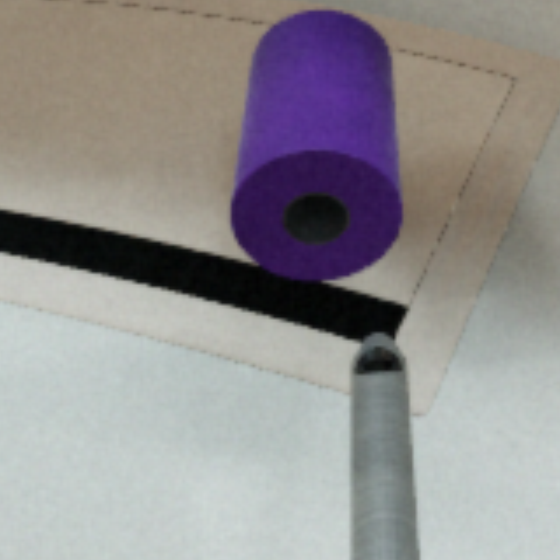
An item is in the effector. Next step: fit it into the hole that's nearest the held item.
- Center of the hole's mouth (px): (316, 218)
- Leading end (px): (378, 344)
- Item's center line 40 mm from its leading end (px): (384, 526)
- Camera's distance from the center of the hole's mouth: 18.3 cm
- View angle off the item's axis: 33°
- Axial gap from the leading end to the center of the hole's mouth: 34.5 mm
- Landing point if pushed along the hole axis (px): (373, 209)

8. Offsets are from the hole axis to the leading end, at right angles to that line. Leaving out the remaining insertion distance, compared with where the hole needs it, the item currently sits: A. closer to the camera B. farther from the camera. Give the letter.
A

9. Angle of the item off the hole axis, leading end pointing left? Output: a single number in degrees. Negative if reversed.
-1

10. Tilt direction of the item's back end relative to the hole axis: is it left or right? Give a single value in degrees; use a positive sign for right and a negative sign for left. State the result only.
-1

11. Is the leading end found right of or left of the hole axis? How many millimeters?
Right, 9.6 mm

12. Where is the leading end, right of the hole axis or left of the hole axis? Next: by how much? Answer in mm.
Right, 9.6 mm

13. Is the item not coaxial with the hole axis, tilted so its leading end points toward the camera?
No

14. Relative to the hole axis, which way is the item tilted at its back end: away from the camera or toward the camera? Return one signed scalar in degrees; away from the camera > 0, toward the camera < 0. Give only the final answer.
-11
